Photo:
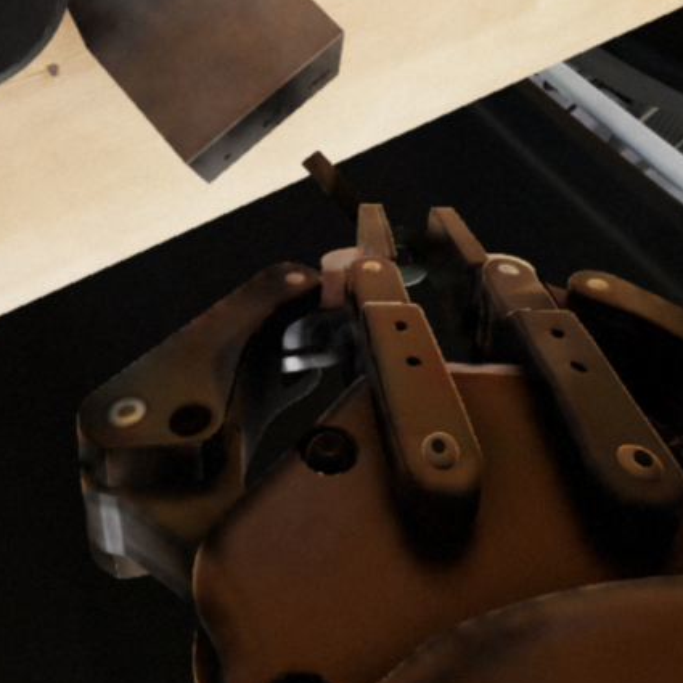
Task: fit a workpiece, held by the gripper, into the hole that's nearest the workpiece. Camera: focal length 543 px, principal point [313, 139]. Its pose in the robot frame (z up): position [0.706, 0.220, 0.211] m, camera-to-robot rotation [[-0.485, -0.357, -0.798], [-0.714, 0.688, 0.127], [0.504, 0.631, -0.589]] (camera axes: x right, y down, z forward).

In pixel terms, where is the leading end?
[309, 155]
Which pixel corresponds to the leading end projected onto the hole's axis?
[311, 157]
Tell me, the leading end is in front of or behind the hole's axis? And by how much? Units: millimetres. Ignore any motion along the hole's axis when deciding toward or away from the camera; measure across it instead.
Can't tell exactly from this view: probably between 12 mm in front and 2 mm in front. A closer look or another angle would help.
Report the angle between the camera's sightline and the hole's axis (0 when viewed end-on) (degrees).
75
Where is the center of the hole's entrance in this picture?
[274, 117]
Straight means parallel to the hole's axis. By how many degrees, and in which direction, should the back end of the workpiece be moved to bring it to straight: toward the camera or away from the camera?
4°, away from the camera
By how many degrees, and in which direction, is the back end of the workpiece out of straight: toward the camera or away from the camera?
4°, toward the camera
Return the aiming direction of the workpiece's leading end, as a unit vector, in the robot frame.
[0.38, 0.02, -0.92]
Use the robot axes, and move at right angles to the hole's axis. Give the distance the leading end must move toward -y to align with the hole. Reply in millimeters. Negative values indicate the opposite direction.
-1
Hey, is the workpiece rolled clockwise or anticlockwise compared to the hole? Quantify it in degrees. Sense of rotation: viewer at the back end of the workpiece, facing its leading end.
Can't tell exactly from this view: probably between 24° clockwise and 8° anticlockwise. A closer look or another angle would help.
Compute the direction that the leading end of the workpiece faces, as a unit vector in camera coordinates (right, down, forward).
[-0.66, -0.71, 0.24]
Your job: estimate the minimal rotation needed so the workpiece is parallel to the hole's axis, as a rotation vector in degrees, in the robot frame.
[-1, -4, 0]
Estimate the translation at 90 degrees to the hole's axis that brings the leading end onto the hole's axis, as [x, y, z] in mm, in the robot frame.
[-5.9, 0.8, -2.9]
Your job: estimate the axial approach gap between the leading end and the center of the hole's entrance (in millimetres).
20
